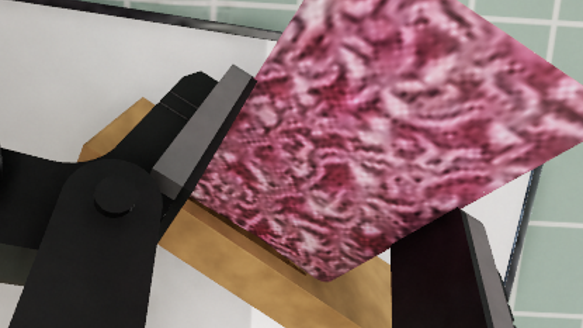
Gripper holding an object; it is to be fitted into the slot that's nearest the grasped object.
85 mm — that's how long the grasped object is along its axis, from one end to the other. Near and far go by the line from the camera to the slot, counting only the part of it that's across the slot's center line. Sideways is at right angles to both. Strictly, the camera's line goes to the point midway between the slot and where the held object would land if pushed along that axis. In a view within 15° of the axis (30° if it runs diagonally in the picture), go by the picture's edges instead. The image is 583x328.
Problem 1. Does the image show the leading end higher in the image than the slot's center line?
no
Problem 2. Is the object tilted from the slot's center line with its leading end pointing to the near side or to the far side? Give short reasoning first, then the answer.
If it were straight, the object would be seen about 44° from end-on
It's seen about 37° from end-on
Its rear end leans 44 - 37 = 7° to the near side, so its leading end points to the far side
So: far side
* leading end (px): [254, 236]
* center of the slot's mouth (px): [236, 225]
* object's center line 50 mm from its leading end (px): [351, 148]
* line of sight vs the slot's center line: 43 deg
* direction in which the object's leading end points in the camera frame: [-0.42, 0.62, 0.66]
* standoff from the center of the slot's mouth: 2.9 mm
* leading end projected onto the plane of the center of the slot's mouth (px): [249, 241]
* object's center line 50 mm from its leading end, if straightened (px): [359, 139]
